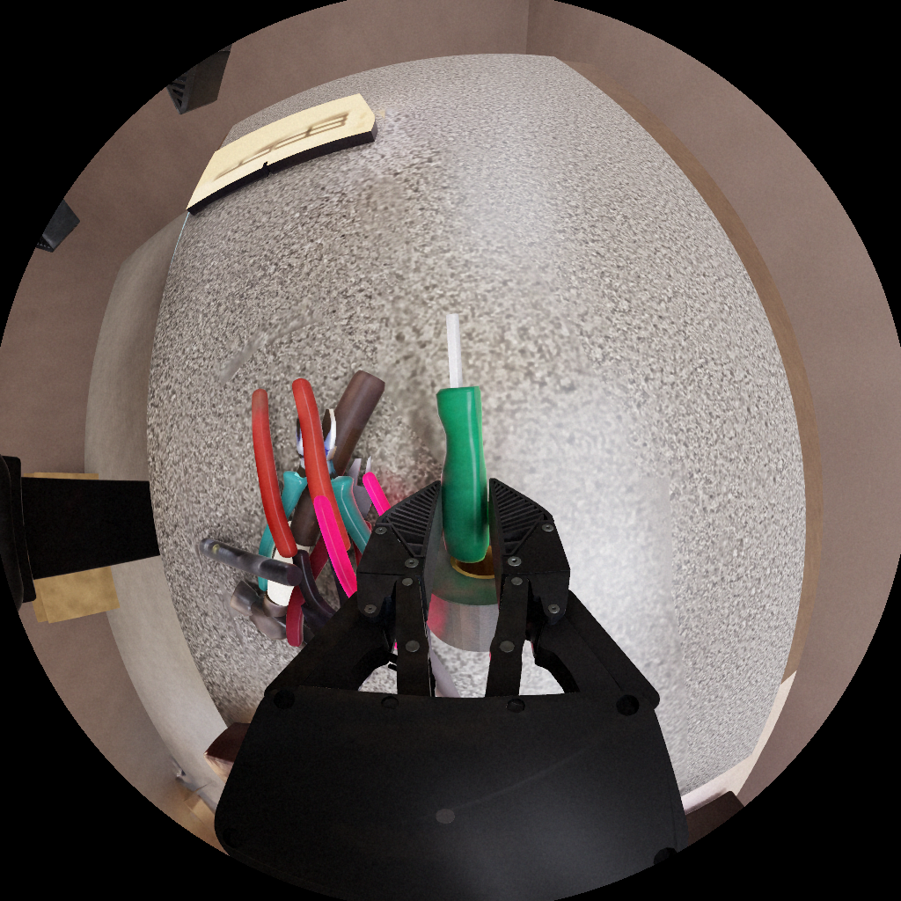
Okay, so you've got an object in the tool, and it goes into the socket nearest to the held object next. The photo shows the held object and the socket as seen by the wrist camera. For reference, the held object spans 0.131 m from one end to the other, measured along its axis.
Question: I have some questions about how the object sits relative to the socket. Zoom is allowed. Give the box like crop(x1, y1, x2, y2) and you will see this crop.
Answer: crop(400, 370, 620, 590)
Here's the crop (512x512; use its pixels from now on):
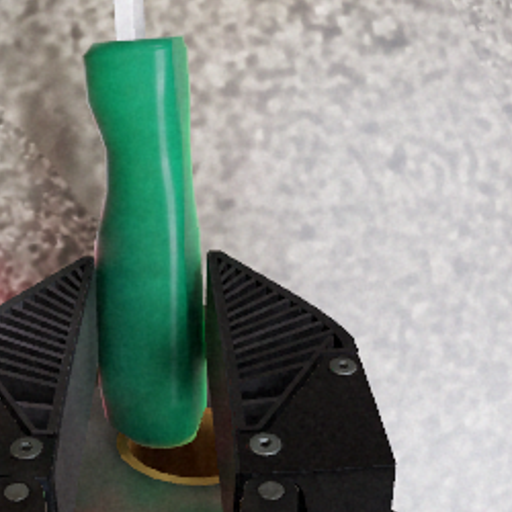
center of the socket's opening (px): (188, 442)
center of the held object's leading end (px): (161, 436)
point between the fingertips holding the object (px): (151, 303)
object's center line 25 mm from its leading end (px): (156, 345)
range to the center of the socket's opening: 18.6 cm
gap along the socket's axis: 0.0021 m
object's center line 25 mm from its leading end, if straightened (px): (157, 350)
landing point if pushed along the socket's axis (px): (161, 443)
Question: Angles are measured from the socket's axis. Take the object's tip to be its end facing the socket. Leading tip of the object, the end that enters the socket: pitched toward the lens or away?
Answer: Toward the lens
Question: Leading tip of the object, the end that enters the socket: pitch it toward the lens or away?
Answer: Away
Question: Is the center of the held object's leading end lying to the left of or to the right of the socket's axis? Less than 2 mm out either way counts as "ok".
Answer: left
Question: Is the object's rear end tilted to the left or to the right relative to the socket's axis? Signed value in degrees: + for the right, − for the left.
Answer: -1
